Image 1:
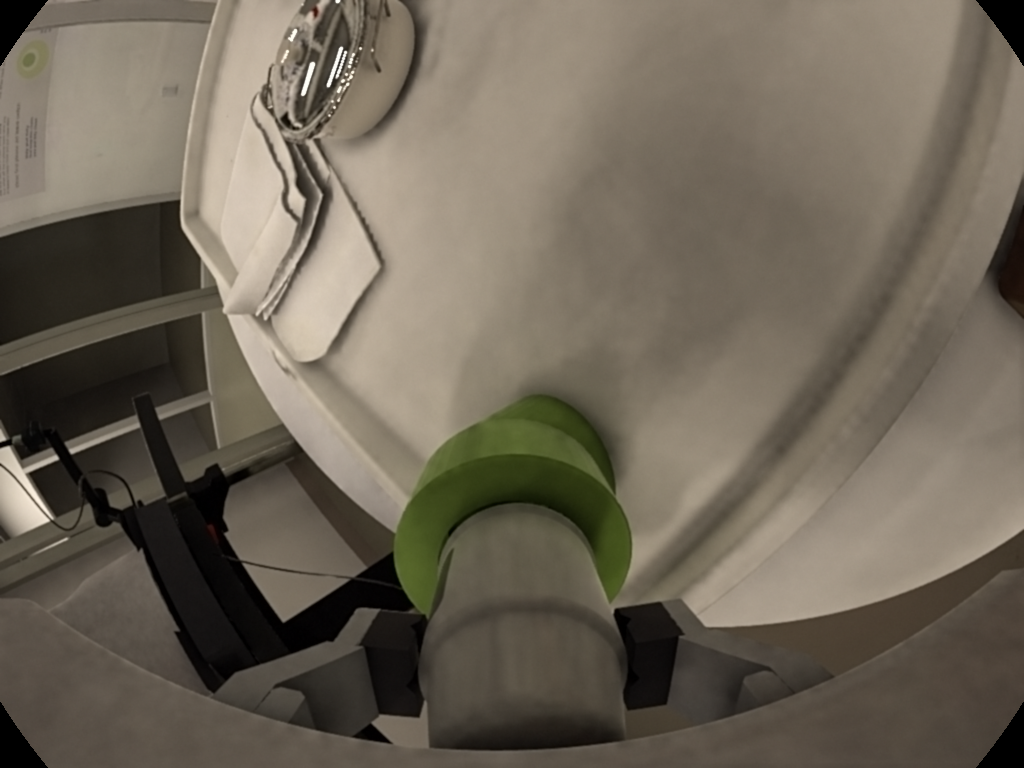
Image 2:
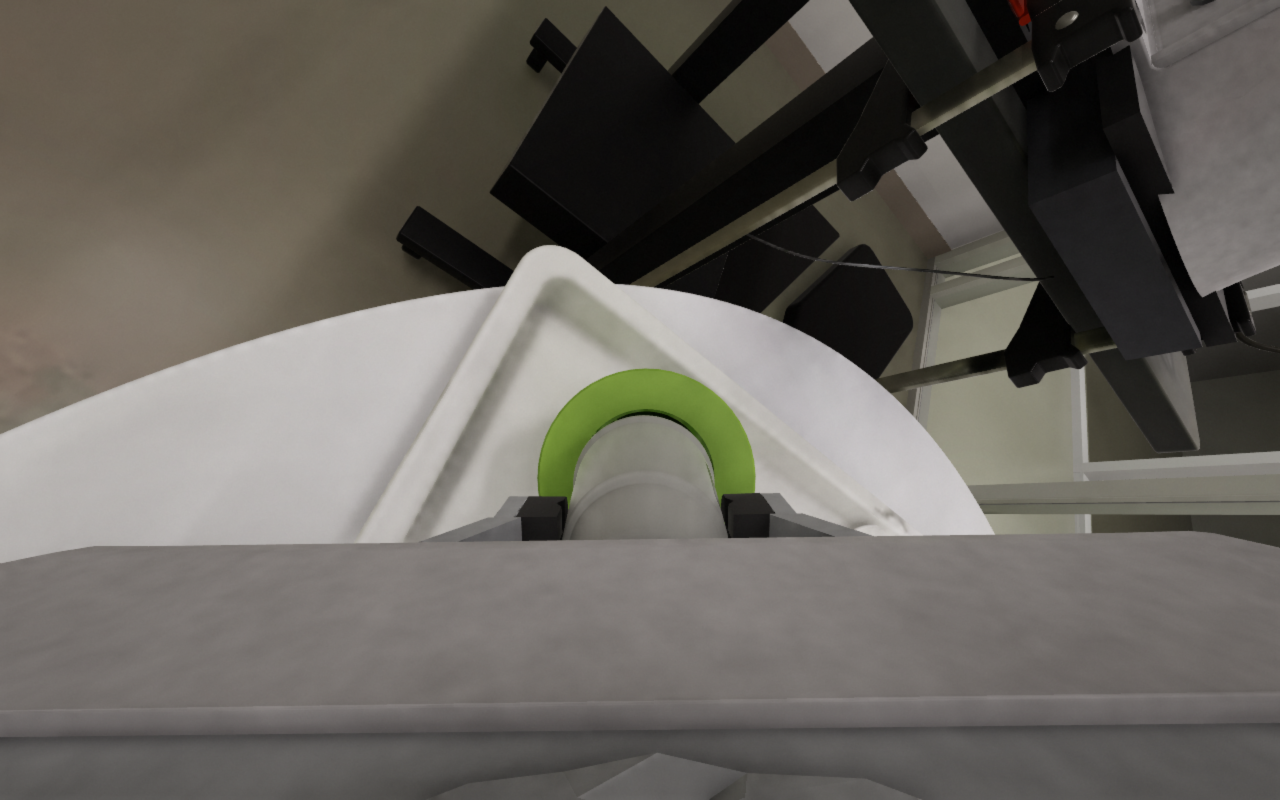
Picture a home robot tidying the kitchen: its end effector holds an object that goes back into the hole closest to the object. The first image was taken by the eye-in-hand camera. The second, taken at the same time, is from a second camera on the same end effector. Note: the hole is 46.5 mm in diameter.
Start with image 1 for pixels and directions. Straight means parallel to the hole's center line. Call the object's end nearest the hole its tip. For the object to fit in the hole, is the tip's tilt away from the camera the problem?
Yes
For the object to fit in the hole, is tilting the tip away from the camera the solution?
No
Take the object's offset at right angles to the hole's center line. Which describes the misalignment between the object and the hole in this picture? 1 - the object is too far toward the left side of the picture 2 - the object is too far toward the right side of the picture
2
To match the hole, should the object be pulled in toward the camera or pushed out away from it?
Pushed out
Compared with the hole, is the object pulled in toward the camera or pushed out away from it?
Pulled in
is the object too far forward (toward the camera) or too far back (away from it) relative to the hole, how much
too far forward, 1.3 mm
